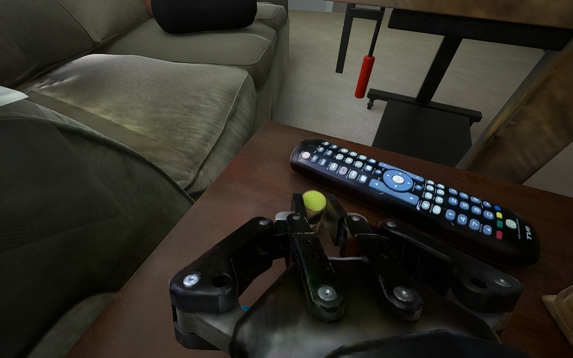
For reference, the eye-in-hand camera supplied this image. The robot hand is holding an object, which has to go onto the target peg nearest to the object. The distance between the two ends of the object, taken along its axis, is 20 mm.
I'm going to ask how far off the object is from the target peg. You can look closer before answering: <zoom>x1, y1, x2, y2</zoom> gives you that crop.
<zoom>260, 170, 360, 270</zoom>
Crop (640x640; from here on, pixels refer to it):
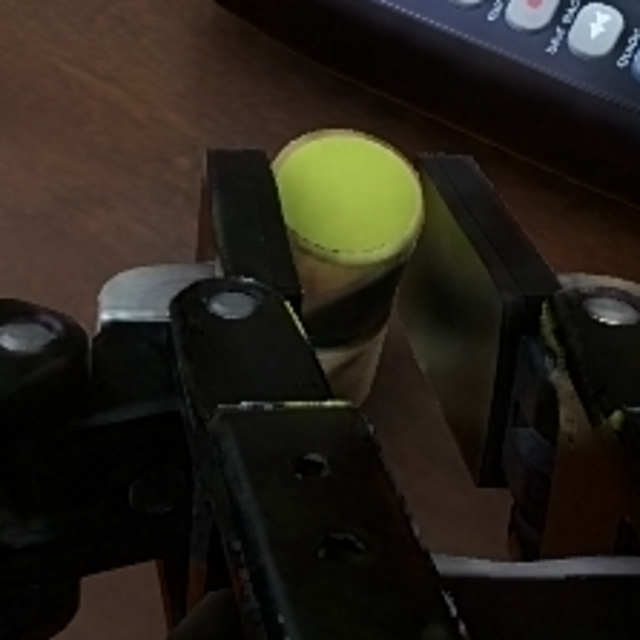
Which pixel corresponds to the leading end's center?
(320, 274)
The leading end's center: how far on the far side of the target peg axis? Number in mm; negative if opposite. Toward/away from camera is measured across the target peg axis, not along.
+0.4
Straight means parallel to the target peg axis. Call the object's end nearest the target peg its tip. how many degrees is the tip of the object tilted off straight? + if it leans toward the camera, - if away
-5°
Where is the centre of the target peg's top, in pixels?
(321, 286)
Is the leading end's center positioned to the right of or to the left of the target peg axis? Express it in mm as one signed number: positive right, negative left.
-0.4
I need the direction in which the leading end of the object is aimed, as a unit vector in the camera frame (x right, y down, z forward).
[-0.07, 0.61, 0.79]
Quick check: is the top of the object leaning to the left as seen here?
No.
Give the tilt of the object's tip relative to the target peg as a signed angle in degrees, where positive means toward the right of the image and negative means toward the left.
-3°
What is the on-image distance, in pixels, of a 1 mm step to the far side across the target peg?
6.6
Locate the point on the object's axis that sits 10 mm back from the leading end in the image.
(334, 233)
